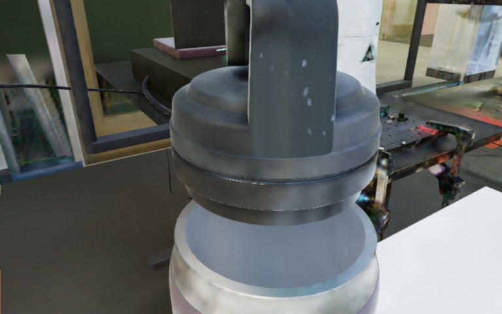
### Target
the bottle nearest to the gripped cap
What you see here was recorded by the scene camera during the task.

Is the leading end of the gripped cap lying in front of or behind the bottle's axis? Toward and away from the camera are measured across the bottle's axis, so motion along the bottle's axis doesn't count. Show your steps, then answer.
Lower end at (272, 174), bottle at (274, 222)
Gap along the axis ≈ 16.1 mm
Pushed straight in, it lands at (271, 208)
Its miss has a component of 13.5 px away from the viewer
Scale that way ≈ 1.38 px/mm
Offset = 13.5 / 1.38 = 9.8 mm
Final answer: behind

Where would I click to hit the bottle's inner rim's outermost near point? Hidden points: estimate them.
(272, 288)

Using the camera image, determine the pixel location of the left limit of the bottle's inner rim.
(186, 218)

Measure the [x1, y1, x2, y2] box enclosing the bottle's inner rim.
[184, 180, 365, 288]

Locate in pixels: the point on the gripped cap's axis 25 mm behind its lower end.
(273, 115)

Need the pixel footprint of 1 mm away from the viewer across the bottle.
1.5

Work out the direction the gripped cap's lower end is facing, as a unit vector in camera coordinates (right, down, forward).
[0.00, 0.91, 0.42]

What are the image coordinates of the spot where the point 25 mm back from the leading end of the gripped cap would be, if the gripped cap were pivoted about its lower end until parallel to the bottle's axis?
(274, 115)

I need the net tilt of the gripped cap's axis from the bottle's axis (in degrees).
0
